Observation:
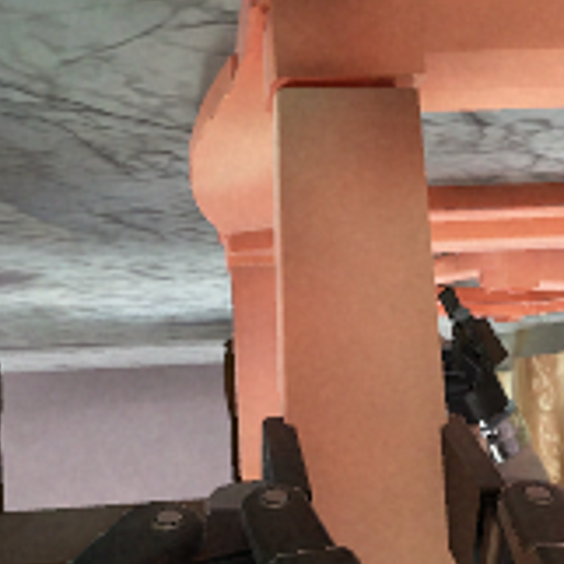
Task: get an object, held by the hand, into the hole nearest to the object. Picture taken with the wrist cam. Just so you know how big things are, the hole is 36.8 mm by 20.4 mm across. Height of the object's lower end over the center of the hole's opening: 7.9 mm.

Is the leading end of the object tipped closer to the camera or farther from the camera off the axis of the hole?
farther

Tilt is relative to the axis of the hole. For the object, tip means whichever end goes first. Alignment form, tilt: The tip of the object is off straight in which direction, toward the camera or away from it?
The tip is off straight by 14° away from the camera.

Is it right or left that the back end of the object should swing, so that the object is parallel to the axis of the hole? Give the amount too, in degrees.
0°

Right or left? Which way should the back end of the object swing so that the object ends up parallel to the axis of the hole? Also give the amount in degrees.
0°

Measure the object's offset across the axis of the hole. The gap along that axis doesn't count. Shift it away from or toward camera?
Away

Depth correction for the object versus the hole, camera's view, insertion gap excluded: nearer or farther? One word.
farther

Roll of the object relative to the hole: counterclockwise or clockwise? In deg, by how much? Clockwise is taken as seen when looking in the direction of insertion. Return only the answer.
3° counterclockwise

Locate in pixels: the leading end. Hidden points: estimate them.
(342, 112)

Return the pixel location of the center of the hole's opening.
(342, 94)

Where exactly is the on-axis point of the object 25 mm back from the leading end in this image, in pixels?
(347, 199)

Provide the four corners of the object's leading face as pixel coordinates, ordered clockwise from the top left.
(275, 88), (420, 87), (403, 133), (271, 134)

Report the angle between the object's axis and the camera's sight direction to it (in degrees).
56

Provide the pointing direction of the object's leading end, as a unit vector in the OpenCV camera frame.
[-0.01, -0.97, 0.26]

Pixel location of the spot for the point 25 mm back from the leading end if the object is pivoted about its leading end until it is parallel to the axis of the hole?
(348, 207)

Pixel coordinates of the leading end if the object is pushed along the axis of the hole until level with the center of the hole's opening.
(340, 82)

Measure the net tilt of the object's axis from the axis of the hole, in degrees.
14
